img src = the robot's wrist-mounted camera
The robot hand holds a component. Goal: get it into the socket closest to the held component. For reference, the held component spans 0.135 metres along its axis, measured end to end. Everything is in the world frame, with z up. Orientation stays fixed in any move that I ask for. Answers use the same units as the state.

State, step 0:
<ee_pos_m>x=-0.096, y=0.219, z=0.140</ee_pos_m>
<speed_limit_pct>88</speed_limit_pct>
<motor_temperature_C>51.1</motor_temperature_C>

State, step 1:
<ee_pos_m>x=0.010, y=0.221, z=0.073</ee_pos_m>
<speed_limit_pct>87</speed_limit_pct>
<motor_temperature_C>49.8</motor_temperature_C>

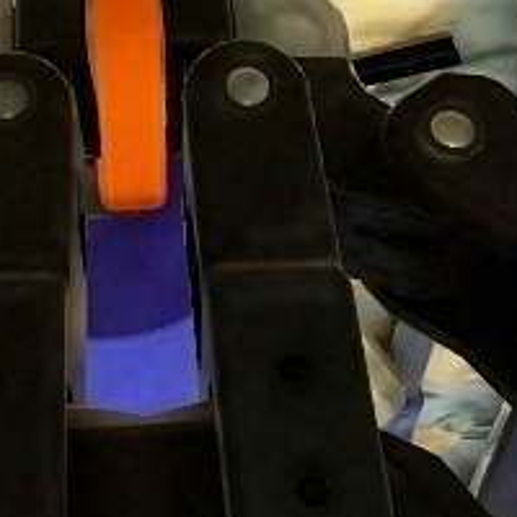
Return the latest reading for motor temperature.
49.8 C
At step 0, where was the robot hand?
x=-0.096, y=0.219, z=0.140
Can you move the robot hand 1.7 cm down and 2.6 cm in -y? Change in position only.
x=0.000, y=-0.026, z=-0.017
